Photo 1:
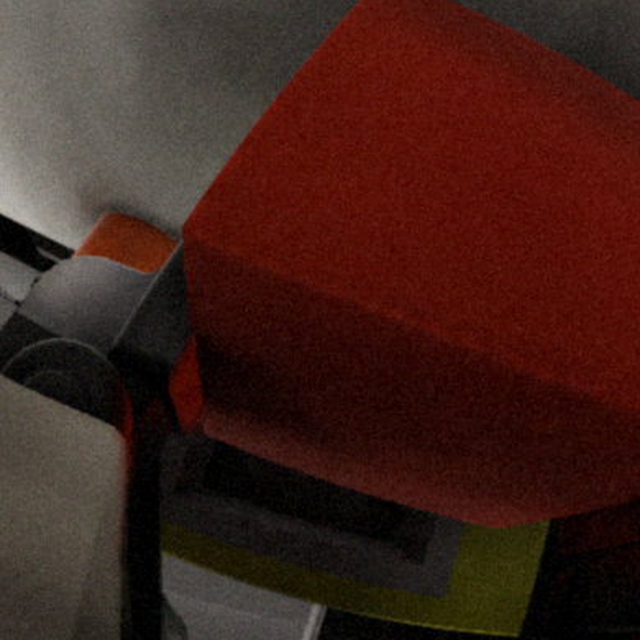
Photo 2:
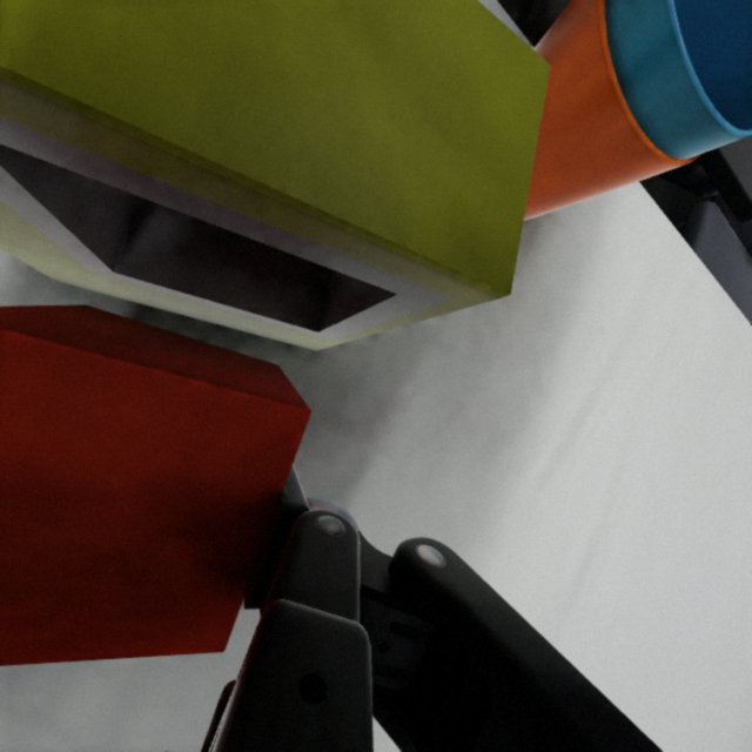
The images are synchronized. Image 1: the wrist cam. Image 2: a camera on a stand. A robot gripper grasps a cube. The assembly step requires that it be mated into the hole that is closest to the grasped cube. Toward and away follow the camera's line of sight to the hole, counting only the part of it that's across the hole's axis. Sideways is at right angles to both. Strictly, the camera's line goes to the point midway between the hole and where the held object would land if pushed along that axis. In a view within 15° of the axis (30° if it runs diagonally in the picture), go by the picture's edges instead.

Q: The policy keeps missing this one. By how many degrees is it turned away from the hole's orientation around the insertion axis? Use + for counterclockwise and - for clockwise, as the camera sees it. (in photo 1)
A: -2°

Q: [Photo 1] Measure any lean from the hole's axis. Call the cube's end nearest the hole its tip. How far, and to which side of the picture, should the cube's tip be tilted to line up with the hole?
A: 7° to the right

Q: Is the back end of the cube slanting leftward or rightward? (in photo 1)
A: It slants rightward.

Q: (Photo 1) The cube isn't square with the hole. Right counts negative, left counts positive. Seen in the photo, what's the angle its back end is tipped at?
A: -7°

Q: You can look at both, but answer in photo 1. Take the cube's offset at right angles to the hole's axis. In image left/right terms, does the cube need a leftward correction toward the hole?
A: Yes

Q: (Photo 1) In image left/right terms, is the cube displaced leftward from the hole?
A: No

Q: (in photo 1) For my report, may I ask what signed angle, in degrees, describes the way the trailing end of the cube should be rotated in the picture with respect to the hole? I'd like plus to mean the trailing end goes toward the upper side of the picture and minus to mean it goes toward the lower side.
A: -10°

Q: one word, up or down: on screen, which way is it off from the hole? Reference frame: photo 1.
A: up
